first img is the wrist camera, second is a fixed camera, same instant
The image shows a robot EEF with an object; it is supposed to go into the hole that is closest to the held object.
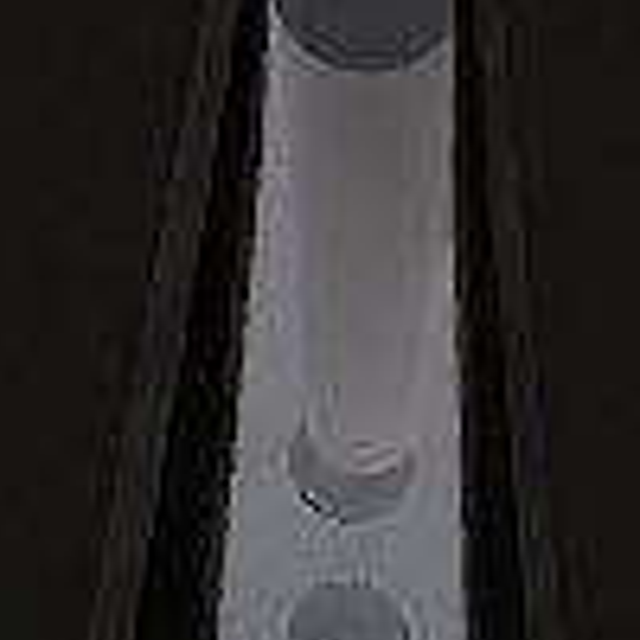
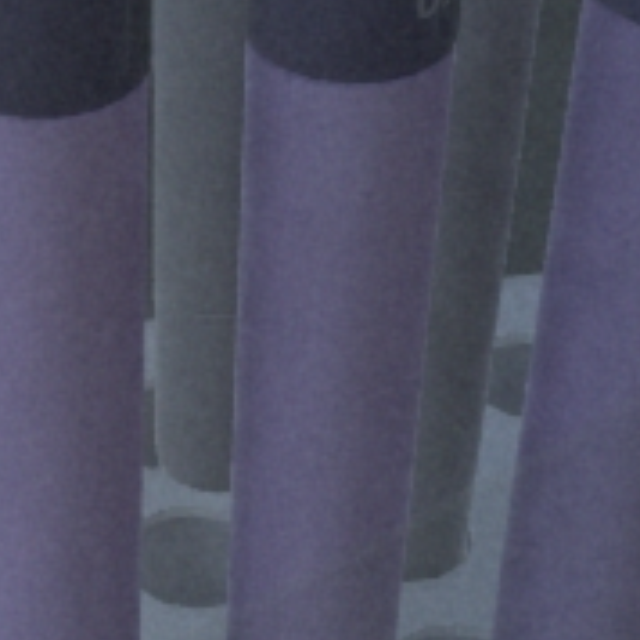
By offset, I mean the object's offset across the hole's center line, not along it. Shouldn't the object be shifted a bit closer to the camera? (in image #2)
Yes

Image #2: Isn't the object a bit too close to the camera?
No

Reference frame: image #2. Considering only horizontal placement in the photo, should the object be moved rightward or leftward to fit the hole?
It should be moved leftward.

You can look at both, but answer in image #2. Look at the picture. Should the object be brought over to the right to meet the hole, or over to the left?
left

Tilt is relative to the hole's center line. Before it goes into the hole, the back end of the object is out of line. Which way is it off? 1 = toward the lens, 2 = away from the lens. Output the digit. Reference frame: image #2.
2

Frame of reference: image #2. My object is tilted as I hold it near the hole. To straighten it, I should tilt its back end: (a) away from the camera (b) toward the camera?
b

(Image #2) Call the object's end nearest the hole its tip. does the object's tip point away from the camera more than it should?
no
